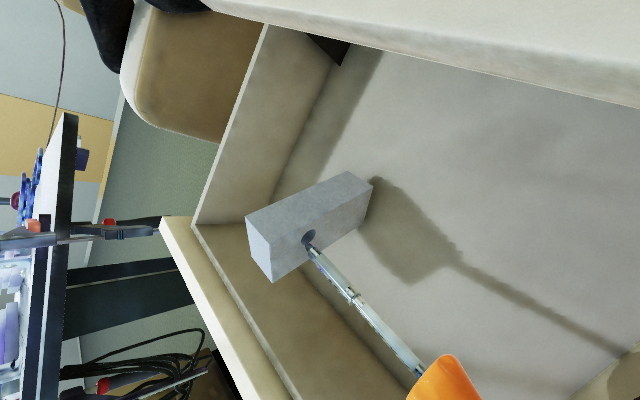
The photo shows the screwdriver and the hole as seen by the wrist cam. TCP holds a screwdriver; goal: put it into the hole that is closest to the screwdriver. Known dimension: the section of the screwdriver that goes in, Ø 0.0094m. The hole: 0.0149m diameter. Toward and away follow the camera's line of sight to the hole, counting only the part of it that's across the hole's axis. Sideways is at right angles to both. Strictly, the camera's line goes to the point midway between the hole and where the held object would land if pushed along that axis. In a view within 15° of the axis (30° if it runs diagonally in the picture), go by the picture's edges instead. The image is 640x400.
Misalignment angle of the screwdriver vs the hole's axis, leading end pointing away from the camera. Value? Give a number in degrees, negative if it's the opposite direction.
+12
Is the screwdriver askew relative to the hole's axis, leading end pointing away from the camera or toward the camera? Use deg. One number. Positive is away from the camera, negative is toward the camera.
+12
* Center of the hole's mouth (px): x=308, y=237
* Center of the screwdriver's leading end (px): x=305, y=243
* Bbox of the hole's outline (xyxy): [300, 229, 315, 244]
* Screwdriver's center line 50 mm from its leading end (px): x=347, y=290
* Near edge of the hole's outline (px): x=305, y=233
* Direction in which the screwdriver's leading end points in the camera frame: [-0.55, -0.43, 0.72]
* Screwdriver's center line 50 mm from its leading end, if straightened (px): x=354, y=291
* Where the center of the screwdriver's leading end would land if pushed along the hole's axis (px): x=302, y=241
